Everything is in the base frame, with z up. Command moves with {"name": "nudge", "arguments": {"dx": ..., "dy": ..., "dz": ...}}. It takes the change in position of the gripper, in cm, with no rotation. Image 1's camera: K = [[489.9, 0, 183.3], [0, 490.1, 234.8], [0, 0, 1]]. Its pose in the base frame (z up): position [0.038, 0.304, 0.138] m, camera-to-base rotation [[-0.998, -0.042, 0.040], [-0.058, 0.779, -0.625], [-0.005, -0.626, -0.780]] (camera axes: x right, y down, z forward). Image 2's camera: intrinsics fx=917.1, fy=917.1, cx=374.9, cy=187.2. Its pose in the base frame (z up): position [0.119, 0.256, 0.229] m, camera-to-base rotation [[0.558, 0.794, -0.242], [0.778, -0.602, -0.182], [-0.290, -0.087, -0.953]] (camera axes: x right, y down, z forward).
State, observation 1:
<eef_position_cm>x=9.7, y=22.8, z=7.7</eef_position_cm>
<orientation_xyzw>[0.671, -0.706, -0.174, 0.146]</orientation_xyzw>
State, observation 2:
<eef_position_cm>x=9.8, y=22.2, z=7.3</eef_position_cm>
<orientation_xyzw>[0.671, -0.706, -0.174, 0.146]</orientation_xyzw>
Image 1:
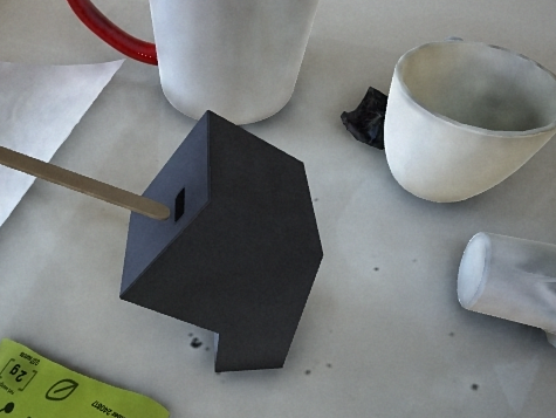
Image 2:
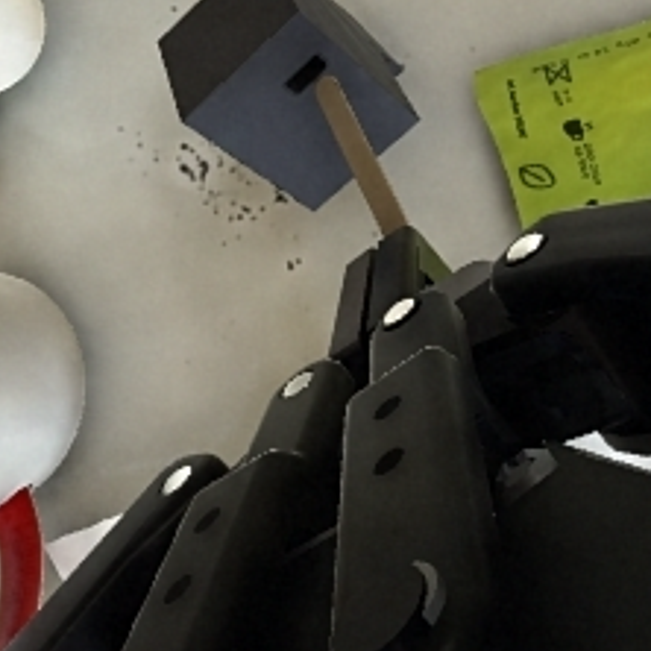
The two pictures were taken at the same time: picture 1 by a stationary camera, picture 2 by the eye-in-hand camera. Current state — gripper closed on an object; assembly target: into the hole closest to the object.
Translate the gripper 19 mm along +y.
{"name": "nudge", "arguments": {"dx": 0.0, "dy": 1.9, "dz": 0.0}}
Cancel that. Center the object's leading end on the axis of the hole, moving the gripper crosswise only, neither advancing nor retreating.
{"name": "nudge", "arguments": {"dx": -0.1, "dy": -0.2, "dz": 0.2}}
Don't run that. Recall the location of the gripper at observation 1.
x=9.7, y=22.8, z=7.7
